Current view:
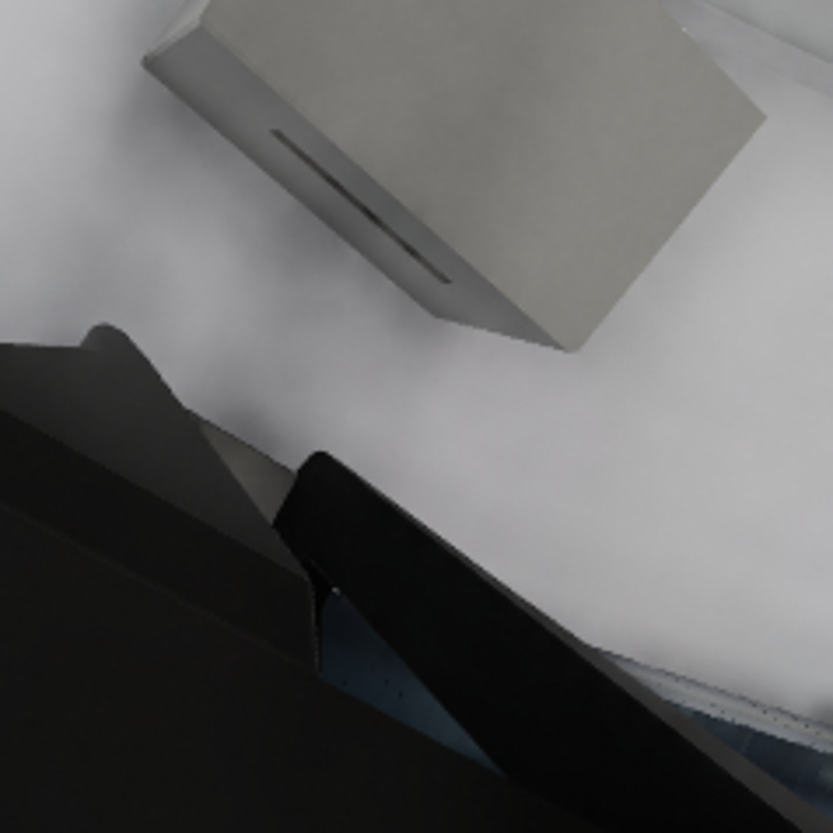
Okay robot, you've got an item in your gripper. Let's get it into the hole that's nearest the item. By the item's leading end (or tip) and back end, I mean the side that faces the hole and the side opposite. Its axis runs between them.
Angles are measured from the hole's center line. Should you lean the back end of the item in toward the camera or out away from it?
away

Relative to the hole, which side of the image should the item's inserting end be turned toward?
Right

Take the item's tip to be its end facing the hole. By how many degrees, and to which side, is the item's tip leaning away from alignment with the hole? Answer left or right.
8 degrees, left
